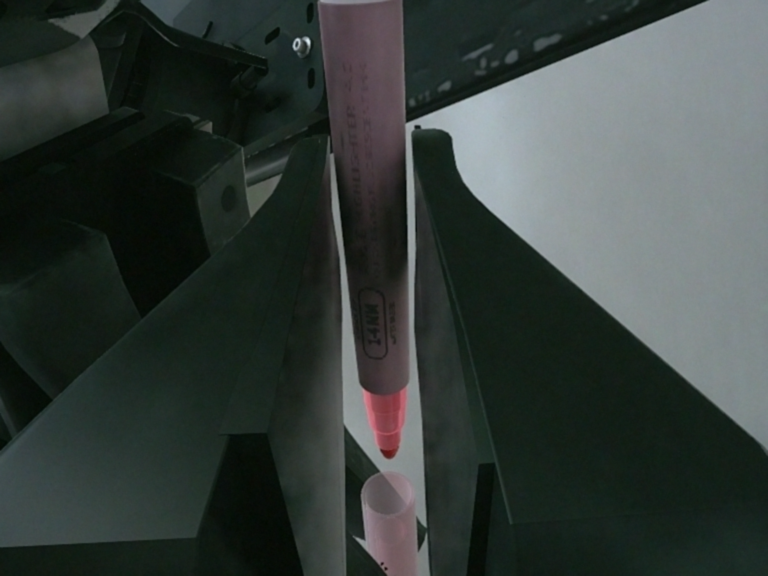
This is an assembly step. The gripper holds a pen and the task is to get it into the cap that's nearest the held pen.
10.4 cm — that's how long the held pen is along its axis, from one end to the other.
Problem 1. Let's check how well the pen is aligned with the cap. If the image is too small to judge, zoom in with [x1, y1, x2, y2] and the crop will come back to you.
[310, 380, 490, 560]
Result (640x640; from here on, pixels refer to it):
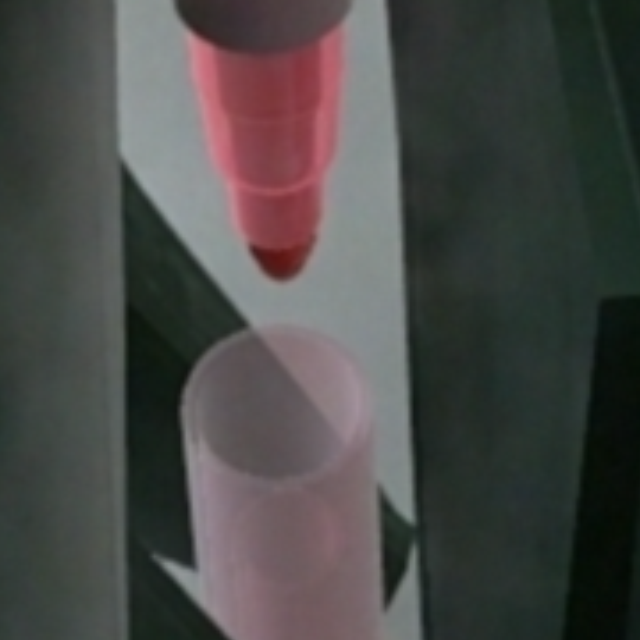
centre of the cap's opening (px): (277, 403)
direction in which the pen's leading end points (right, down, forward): [0.05, 0.83, 0.56]

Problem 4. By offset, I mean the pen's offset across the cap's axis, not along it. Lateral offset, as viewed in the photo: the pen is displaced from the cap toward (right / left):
Right
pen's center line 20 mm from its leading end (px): (266, 68)
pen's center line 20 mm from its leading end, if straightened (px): (267, 72)

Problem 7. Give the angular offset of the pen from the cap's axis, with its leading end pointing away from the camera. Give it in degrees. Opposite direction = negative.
-1
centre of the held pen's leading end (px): (280, 277)
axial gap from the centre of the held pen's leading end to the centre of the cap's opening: 2.9 mm

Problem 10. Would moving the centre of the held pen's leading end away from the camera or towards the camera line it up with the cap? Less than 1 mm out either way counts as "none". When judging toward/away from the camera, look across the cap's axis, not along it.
towards

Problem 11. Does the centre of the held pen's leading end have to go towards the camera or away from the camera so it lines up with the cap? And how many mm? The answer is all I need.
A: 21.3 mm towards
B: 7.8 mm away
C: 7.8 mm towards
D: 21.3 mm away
C

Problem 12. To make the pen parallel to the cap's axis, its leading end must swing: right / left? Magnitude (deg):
0 degrees

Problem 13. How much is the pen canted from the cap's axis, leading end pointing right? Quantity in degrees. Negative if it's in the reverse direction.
0
